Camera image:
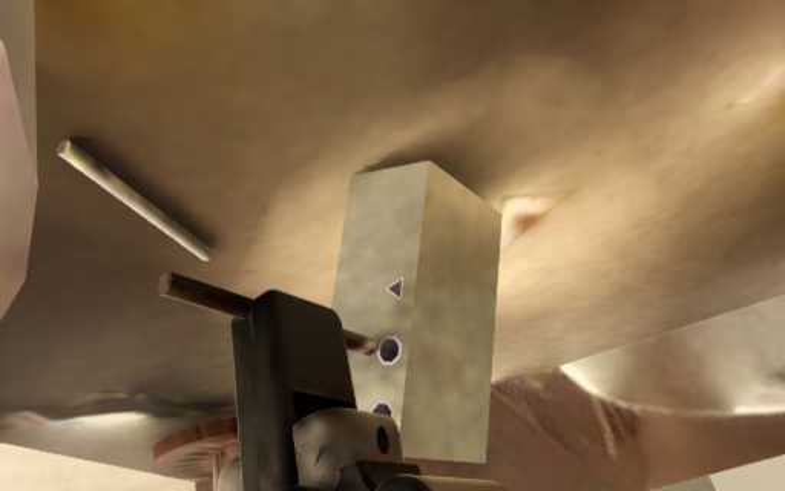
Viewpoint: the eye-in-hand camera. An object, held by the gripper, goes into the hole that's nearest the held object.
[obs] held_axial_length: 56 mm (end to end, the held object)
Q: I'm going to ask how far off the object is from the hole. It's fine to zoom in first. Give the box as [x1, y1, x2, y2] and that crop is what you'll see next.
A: [280, 260, 440, 420]
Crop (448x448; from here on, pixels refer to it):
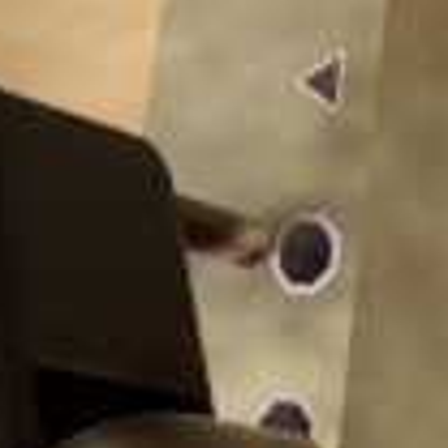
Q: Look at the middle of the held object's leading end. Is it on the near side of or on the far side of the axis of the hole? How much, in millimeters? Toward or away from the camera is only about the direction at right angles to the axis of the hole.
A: 4.9 mm to the far side
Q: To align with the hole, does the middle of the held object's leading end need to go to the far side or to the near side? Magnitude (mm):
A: 4.9 mm to the near side
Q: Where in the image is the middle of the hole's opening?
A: (305, 253)
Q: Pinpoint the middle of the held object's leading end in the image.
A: (249, 243)
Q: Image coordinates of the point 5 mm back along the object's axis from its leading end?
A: (211, 231)
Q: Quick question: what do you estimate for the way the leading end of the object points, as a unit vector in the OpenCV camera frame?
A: [0.61, 0.32, 0.72]
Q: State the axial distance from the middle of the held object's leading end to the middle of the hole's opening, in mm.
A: 1.5
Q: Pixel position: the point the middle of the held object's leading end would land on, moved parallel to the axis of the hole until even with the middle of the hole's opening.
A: (260, 246)
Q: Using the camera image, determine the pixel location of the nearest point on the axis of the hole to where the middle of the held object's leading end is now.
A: (294, 249)
